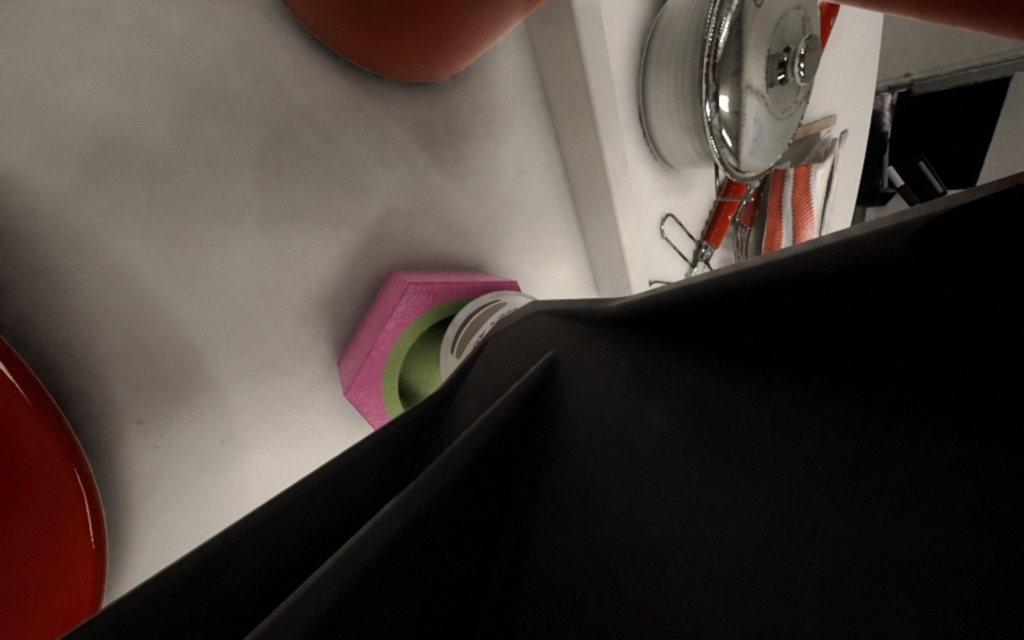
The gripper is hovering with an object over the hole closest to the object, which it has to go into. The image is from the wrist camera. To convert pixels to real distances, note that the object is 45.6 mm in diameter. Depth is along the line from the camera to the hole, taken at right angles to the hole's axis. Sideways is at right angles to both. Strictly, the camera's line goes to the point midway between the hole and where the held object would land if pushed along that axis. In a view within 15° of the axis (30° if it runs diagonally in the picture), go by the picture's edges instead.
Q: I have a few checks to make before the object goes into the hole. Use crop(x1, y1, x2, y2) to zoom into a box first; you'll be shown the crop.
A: crop(320, 160, 640, 480)
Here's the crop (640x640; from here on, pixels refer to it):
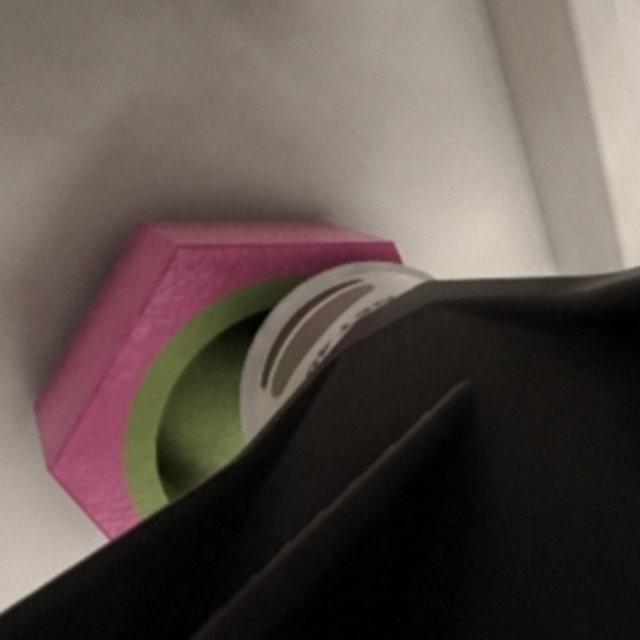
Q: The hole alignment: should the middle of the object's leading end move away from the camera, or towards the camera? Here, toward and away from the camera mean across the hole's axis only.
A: Towards
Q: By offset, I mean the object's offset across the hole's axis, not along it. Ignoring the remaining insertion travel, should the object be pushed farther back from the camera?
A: No.
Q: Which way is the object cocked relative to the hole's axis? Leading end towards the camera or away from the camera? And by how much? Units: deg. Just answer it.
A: 14° away
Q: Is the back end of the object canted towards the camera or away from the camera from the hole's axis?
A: Towards
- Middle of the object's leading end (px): (370, 391)
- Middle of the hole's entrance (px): (289, 430)
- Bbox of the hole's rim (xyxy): [156, 304, 399, 548]
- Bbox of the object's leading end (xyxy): [239, 261, 483, 516]
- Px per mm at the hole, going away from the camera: 4.6
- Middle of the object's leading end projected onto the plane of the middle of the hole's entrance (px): (347, 375)
